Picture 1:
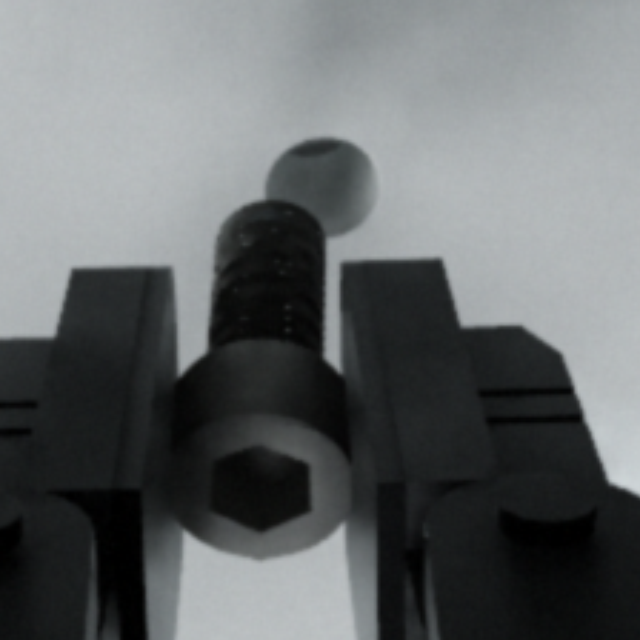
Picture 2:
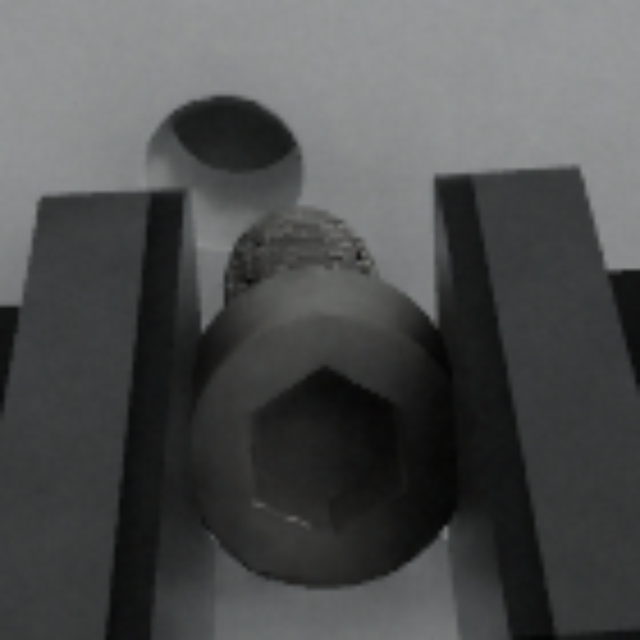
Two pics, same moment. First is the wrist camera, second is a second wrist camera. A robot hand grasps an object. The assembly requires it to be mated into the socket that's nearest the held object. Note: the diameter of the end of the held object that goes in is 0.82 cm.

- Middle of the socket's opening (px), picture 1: [323, 189]
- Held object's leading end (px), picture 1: [270, 240]
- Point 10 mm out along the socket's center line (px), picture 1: [334, 253]
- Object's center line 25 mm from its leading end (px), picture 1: [260, 457]
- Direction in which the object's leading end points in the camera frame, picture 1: [0.06, -0.59, 0.81]
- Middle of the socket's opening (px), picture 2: [222, 173]
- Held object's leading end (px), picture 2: [300, 281]
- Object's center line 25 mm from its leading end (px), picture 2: [325, 430]
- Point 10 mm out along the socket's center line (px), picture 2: [209, 231]
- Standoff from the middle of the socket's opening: 11.8 mm
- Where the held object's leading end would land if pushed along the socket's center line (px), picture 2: [309, 210]
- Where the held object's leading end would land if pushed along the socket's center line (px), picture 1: [261, 165]
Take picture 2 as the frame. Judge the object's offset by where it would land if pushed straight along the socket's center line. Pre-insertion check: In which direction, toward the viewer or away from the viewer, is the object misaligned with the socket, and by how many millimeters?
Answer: Away from the viewer, 1.3 mm
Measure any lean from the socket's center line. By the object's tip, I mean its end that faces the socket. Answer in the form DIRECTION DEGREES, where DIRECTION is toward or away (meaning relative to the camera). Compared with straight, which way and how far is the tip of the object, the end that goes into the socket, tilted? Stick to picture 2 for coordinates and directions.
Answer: away 6
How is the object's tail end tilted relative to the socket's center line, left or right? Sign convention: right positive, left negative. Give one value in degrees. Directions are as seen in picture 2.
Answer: +4
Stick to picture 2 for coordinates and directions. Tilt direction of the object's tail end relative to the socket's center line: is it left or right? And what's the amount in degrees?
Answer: Right, 4°
